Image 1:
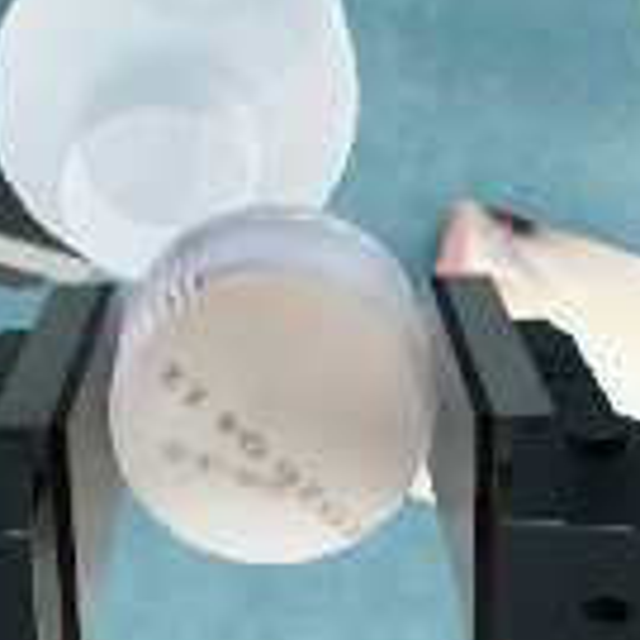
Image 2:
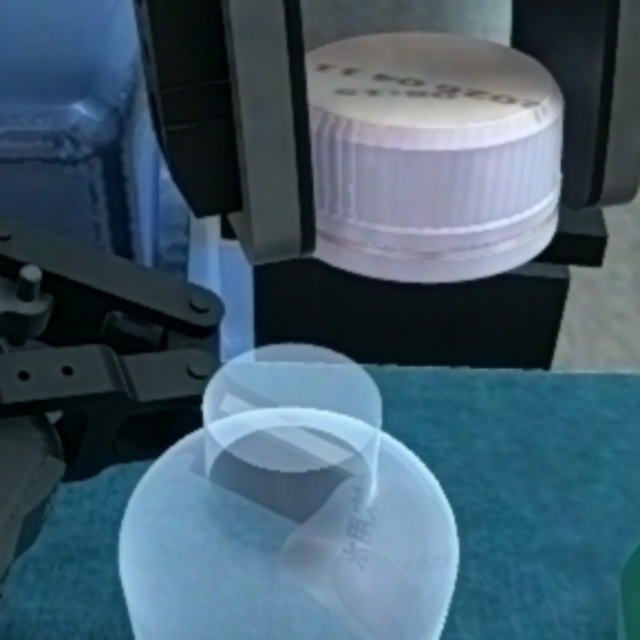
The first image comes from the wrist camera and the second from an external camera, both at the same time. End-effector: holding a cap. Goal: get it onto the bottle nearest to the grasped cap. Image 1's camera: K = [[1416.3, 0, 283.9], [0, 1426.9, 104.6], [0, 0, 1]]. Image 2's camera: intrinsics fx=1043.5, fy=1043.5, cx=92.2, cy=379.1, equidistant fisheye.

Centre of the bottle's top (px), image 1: (157, 198)
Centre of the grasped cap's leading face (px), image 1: (273, 349)
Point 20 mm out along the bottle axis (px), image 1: (147, 266)
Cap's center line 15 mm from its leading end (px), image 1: (273, 407)
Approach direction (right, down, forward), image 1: [-0.03, -0.33, 0.94]
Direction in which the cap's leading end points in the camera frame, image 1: [-0.01, -0.21, 0.98]
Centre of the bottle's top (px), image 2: (292, 403)
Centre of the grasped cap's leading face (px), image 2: (418, 209)
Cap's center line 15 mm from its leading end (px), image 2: (419, 91)
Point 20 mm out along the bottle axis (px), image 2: (293, 291)
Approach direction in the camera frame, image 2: [0.12, 0.72, 0.68]
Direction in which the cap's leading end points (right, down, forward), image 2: [0.14, 0.80, 0.59]
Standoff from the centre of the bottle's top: 33 mm
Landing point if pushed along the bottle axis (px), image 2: (398, 407)
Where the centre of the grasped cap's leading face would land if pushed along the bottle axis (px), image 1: (268, 224)

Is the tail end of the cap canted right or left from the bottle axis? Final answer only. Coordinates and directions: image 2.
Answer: Left

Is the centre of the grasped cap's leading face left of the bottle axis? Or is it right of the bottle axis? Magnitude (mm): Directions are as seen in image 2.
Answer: Right, 15 mm

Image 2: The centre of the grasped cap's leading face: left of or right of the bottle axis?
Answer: Right

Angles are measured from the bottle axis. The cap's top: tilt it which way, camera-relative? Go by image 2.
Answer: Toward the camera.

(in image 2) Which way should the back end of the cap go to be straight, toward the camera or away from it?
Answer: Toward the camera, by 6°.
